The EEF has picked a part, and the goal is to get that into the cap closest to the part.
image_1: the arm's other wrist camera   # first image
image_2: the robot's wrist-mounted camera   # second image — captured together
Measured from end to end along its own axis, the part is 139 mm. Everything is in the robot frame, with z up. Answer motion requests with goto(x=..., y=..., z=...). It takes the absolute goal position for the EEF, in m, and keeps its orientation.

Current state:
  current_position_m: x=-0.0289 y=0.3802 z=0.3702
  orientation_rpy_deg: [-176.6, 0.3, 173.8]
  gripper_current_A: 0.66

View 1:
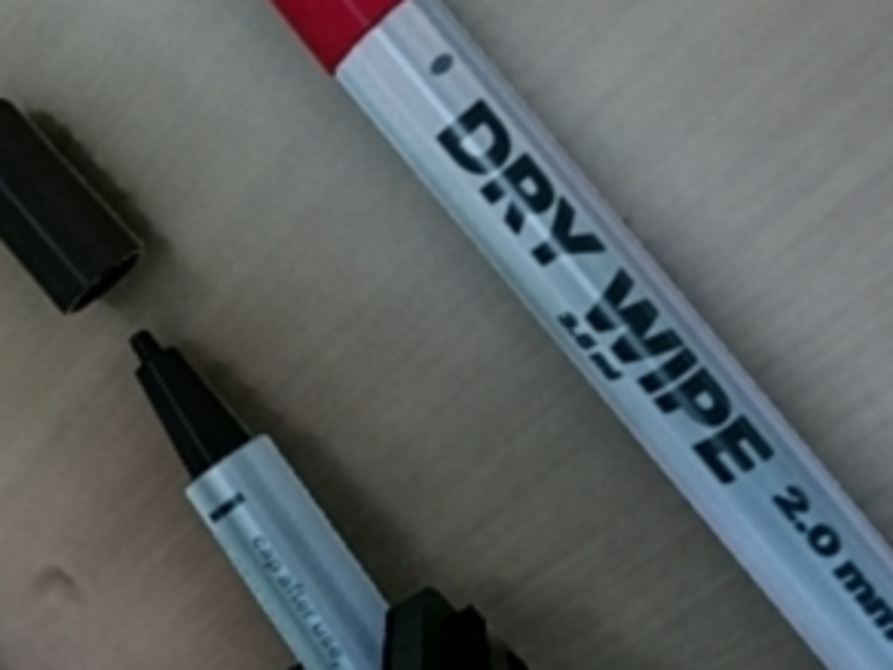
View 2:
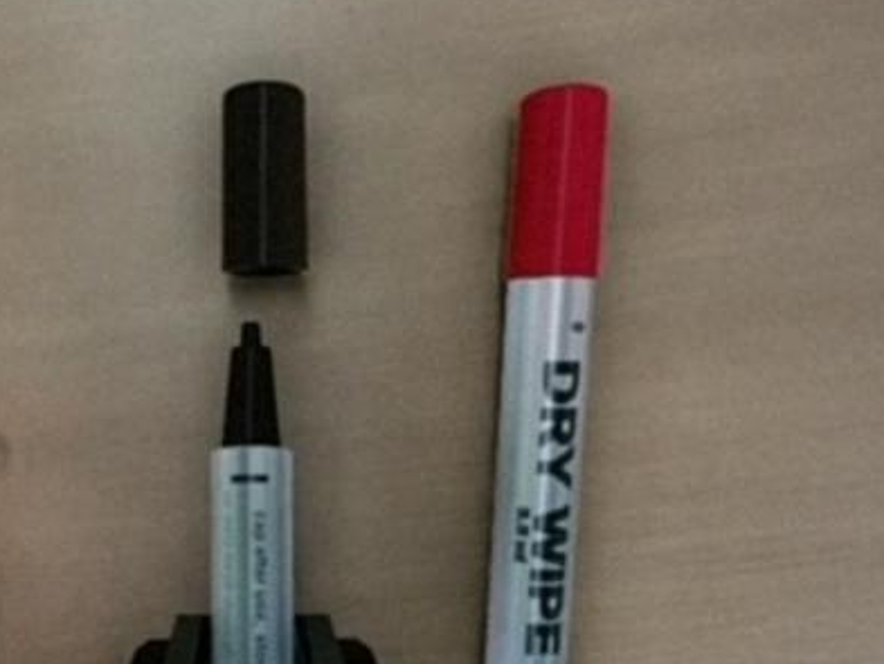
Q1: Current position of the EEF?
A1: x=-0.0289 y=0.3802 z=0.3702
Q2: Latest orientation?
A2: [-176.6, 0.3, 173.8]
